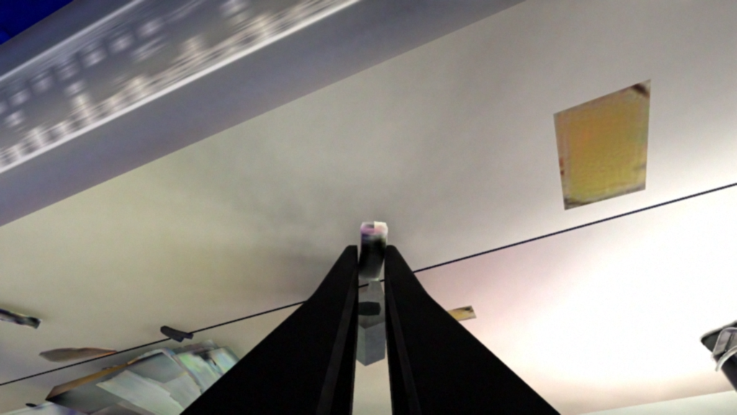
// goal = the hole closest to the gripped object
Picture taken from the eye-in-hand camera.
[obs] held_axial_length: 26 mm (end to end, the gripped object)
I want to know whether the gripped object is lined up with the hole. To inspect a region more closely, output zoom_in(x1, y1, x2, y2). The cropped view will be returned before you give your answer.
zoom_in(290, 190, 440, 340)
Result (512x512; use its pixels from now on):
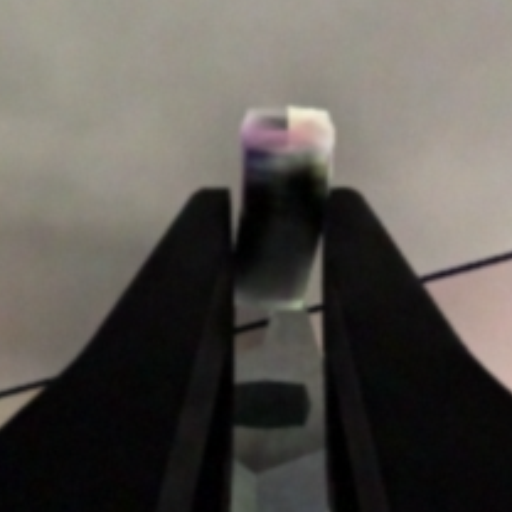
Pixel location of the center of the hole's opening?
(266, 404)
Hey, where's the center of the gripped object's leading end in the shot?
(268, 288)
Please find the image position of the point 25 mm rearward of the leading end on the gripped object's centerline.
(286, 136)
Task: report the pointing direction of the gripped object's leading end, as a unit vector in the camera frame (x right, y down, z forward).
[-0.06, 0.63, 0.77]
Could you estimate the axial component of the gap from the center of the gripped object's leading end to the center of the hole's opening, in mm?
8.9 mm
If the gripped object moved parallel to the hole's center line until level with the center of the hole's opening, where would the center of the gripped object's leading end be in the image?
(268, 344)
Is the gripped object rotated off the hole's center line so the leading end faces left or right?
Left
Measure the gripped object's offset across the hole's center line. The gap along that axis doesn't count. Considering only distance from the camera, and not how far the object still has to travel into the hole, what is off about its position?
It is too far from the camera
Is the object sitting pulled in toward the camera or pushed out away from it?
Pushed out away from the camera, 7.0 mm.
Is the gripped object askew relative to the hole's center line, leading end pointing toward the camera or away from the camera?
Away
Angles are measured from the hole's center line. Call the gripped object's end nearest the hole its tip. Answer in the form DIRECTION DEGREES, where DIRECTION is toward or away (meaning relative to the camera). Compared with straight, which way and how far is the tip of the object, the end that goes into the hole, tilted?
away 9
